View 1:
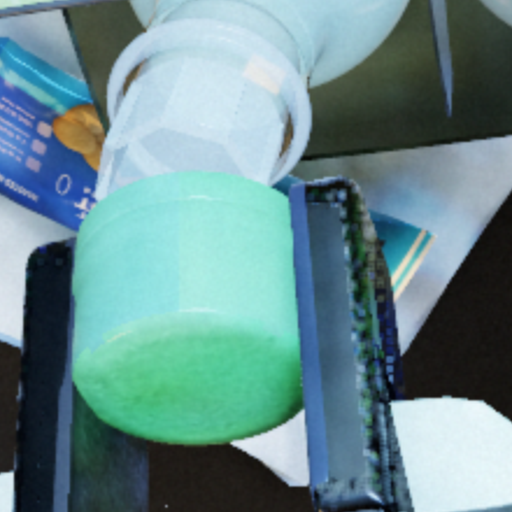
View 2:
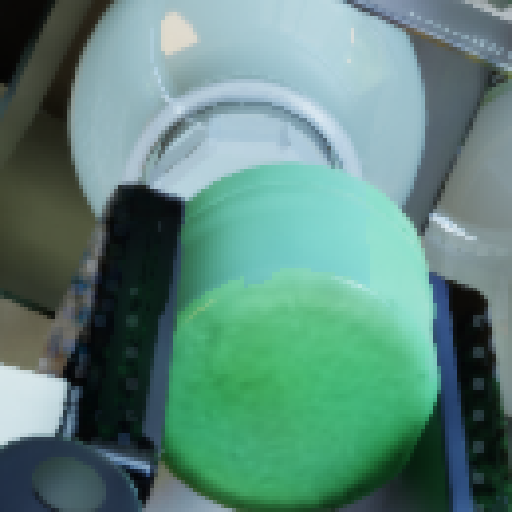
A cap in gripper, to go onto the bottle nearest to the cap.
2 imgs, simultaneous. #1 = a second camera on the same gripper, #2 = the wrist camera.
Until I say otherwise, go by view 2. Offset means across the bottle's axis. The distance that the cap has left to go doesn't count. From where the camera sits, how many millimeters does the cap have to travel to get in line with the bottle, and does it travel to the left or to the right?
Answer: 4.5 mm, to the left

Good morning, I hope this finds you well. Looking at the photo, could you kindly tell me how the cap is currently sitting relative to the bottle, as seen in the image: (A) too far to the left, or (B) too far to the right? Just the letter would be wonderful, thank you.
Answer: B

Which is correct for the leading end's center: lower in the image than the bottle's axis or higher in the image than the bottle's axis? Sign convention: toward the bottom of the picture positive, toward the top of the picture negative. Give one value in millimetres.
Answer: 1.4

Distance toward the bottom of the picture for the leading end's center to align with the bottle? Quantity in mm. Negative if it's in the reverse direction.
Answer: -1.4

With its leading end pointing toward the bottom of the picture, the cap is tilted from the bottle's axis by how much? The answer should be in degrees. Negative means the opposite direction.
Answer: -17

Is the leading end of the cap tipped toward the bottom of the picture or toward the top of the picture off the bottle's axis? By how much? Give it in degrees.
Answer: up, 17°
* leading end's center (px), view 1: x=196, y=250
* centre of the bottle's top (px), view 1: x=179, y=193
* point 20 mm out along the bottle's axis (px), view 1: x=139, y=303
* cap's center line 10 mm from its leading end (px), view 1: x=196, y=326
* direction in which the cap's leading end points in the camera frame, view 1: [-0.01, -0.80, 0.60]
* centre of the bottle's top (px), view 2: x=240, y=240
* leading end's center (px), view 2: x=287, y=286
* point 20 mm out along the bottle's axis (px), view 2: x=236, y=294
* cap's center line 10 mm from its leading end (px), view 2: x=289, y=349
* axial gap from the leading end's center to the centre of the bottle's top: 12.2 mm
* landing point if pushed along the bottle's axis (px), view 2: x=286, y=253
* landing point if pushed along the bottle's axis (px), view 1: x=216, y=185
